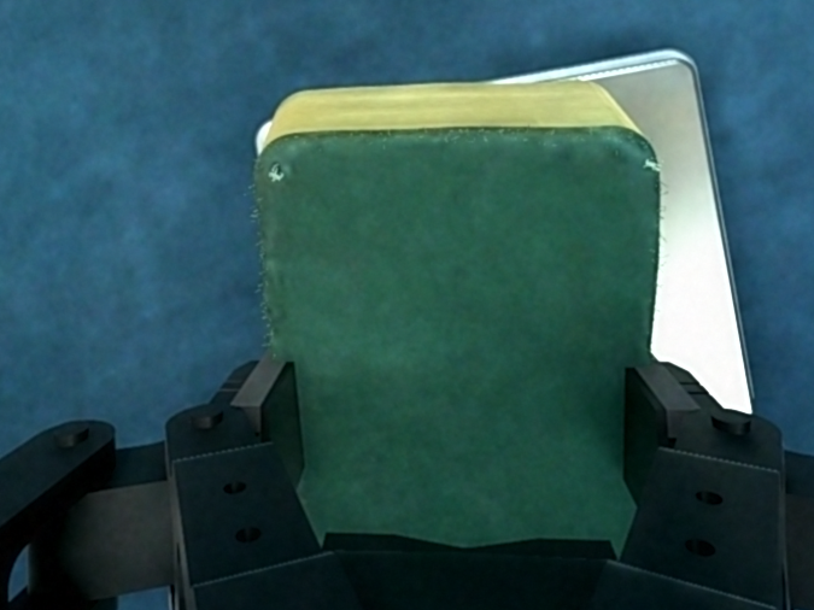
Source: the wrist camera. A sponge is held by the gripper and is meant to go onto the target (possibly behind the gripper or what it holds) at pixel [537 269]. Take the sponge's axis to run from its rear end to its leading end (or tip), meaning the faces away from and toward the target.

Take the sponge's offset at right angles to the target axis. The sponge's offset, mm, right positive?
-22.8 mm

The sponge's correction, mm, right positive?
22.8 mm

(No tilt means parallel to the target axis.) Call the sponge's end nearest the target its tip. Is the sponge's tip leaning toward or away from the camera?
It's leaning toward the camera.

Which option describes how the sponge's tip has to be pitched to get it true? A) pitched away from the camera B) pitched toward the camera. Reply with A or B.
A

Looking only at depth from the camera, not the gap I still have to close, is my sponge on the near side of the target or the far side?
It's on the near side.

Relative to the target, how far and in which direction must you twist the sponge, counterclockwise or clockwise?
Twist it 8.1° counterclockwise.
